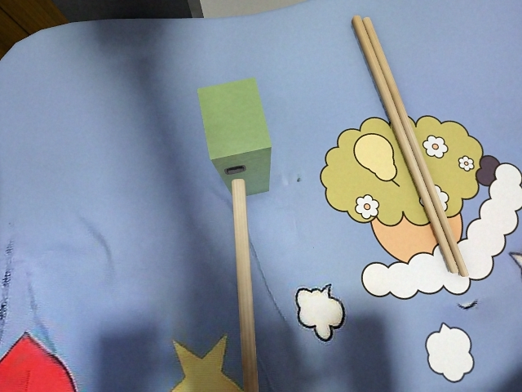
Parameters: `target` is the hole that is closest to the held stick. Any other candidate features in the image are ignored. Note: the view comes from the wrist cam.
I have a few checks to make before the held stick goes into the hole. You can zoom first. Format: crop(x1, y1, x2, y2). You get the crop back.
crop(180, 140, 280, 240)
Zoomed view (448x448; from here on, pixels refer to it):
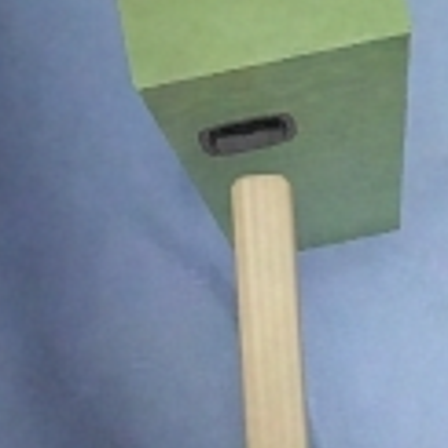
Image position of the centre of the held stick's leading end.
(261, 180)
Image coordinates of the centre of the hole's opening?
(248, 135)
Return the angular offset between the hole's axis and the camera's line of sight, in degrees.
70°
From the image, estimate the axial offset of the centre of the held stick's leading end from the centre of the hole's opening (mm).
6.5 mm
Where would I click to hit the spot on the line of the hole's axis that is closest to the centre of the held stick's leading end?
(259, 190)
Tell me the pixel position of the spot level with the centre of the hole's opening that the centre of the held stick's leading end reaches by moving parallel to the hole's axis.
(249, 124)
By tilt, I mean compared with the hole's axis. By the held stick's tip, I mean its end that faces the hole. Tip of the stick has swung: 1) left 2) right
2
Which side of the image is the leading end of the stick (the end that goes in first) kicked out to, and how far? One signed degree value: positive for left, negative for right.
-8°
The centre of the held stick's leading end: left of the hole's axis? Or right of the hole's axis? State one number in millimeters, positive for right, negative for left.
0.4
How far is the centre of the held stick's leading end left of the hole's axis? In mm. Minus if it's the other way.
-0.4
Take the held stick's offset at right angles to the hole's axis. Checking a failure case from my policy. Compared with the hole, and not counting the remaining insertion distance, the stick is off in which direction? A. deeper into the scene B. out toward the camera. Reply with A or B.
B
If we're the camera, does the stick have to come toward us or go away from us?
away from us
